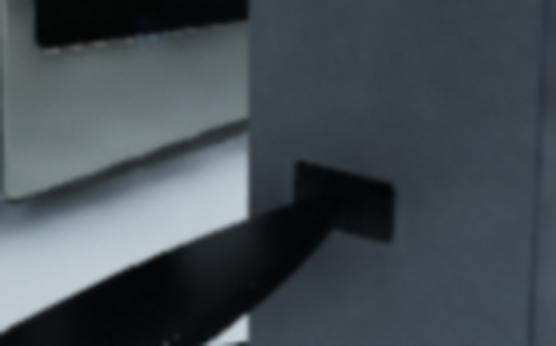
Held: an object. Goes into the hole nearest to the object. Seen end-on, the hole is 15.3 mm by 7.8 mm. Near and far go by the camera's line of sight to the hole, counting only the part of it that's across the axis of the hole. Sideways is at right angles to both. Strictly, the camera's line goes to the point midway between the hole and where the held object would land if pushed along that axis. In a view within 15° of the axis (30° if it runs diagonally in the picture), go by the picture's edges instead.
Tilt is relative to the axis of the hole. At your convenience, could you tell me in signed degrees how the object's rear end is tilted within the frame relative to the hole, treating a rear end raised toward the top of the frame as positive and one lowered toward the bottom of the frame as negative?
-3°
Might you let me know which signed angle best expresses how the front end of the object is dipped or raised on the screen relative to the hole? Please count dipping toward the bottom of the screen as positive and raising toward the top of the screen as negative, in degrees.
-3°
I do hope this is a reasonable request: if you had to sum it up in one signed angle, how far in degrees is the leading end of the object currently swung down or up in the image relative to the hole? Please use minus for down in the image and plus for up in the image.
+3°
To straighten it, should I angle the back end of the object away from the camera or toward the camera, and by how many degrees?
Away from the camera, 4 degrees
